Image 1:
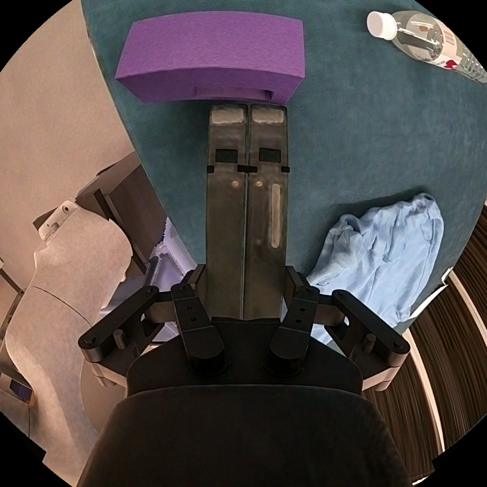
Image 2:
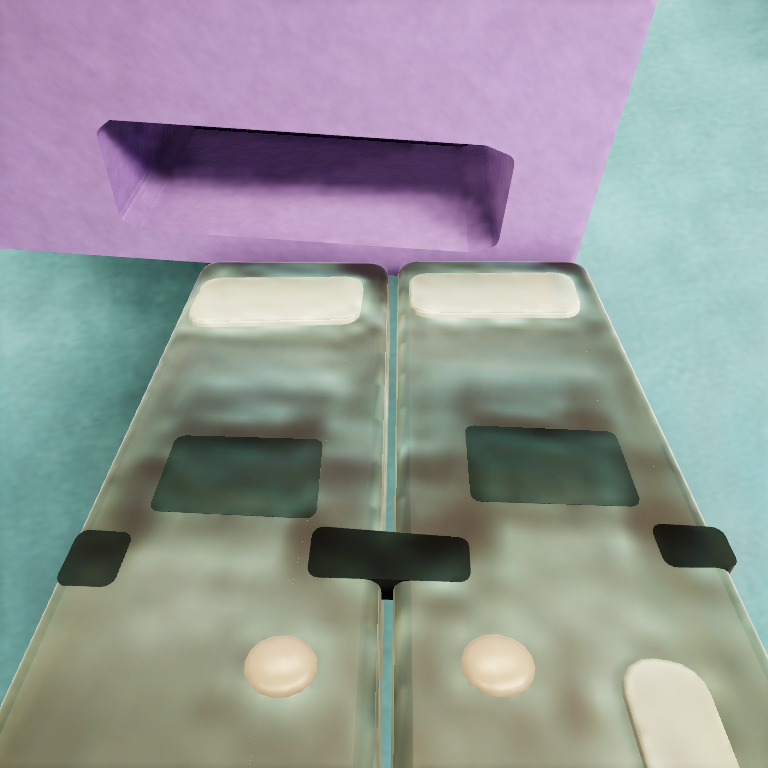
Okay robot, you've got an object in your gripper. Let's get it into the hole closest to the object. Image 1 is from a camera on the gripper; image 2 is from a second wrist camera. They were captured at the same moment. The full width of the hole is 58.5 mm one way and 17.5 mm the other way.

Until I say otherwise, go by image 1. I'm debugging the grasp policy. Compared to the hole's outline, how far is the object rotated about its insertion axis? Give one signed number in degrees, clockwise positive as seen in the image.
-4°
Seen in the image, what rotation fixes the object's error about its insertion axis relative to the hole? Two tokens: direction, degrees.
clockwise 4
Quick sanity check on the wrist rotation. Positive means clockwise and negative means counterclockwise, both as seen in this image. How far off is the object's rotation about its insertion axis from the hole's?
-4°
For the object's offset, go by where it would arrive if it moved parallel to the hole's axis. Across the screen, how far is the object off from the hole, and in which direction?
13.5 mm to the right
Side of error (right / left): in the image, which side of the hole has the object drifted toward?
Right
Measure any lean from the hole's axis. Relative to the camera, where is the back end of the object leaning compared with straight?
Toward the camera
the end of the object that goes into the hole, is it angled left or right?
left
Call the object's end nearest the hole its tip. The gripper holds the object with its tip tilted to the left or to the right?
The tip is tilted to the left.
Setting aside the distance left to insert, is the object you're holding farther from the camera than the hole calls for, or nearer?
Farther
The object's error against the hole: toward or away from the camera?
Away
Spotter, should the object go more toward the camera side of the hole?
Yes
